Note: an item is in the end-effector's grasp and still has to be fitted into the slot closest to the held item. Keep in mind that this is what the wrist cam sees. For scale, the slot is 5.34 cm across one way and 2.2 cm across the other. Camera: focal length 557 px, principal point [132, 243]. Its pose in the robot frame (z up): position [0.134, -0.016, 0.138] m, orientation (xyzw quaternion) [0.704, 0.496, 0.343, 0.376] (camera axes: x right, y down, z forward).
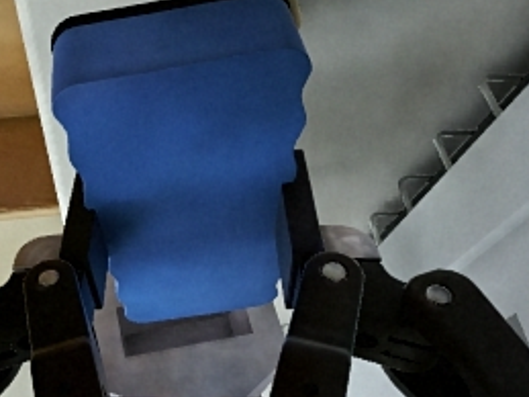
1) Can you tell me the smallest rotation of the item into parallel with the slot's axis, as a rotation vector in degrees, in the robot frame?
[1, 5, -6]
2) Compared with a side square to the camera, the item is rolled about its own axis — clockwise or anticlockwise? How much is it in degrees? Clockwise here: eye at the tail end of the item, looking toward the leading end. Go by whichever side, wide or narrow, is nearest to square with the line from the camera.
anticlockwise, 4 degrees
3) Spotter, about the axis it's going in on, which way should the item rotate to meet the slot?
Counterclockwise
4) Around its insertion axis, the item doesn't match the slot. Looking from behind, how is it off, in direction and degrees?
Clockwise by 5°
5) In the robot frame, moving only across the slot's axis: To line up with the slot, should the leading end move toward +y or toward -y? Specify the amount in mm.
-y, 3 mm
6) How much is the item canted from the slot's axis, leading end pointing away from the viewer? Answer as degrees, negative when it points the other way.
-3
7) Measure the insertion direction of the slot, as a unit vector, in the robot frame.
[0.97, -0.25, 0.00]
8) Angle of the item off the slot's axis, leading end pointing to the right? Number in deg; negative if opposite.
8
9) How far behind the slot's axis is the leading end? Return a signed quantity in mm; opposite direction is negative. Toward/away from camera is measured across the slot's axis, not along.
-1
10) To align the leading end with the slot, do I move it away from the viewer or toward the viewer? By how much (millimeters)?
away, 1 mm
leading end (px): [198, 288]
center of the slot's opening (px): [183, 319]
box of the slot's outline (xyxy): [115, 284, 254, 357]
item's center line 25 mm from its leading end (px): [194, 250]
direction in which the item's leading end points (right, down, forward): [0.15, 0.55, 0.82]
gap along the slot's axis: 35 mm
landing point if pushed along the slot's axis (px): [191, 323]
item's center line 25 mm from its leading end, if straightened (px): [204, 255]
